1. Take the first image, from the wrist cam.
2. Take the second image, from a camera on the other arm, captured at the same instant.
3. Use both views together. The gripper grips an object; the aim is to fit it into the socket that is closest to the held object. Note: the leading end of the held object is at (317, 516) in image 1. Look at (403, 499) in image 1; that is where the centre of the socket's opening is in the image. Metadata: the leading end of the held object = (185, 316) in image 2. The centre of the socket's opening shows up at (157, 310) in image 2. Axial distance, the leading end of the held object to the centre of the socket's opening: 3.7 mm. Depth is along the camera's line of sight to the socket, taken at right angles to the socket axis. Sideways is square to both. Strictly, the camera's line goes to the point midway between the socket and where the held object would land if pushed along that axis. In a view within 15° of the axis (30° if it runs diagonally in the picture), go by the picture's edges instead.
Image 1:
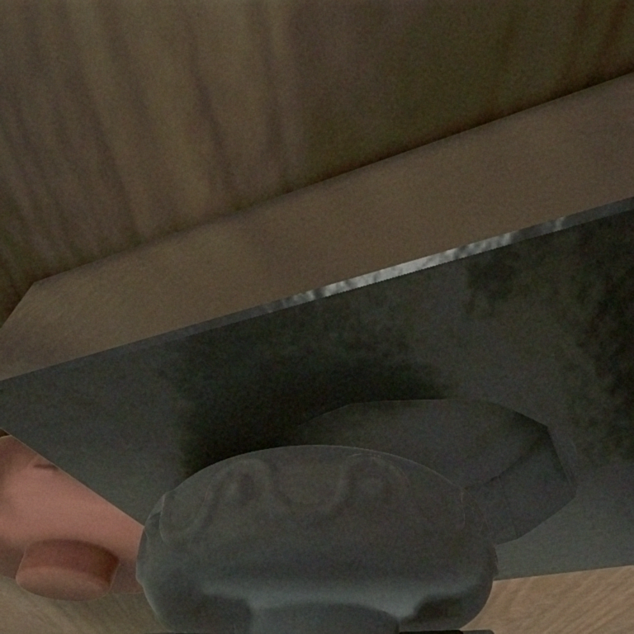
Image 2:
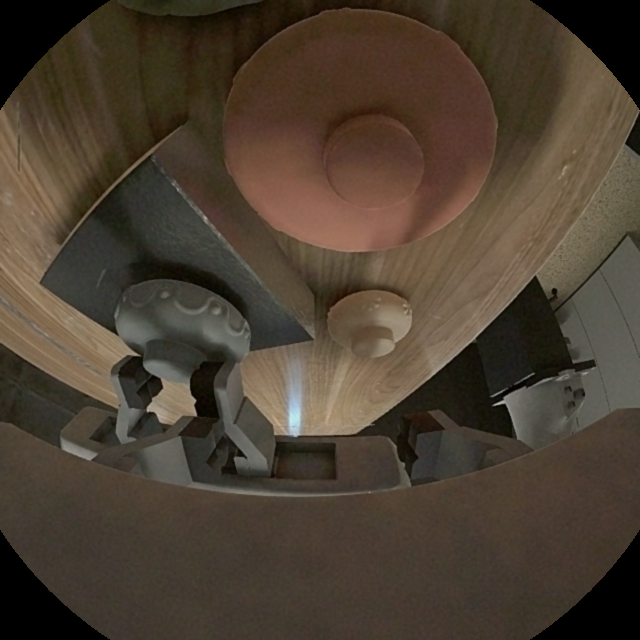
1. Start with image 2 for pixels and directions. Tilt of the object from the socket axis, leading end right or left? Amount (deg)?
right, 1°
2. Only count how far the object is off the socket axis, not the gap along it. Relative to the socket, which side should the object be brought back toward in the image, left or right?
Left
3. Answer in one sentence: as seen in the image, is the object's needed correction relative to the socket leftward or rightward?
Its needed correction is leftward.
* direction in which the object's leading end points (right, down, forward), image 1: [0.00, -0.68, 0.73]
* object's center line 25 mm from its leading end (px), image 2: (172, 370)
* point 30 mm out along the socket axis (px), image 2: (140, 370)
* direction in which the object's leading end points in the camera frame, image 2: [-0.01, -0.85, 0.52]
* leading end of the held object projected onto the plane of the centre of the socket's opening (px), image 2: (187, 309)
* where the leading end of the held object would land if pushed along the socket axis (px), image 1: (317, 498)
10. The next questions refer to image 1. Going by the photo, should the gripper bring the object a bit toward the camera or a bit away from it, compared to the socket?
A bit away from the camera, 2 mm.
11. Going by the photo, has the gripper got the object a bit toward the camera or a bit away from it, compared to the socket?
A bit toward the camera, 2 mm.
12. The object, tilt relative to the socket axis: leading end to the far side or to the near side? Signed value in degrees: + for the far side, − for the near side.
0
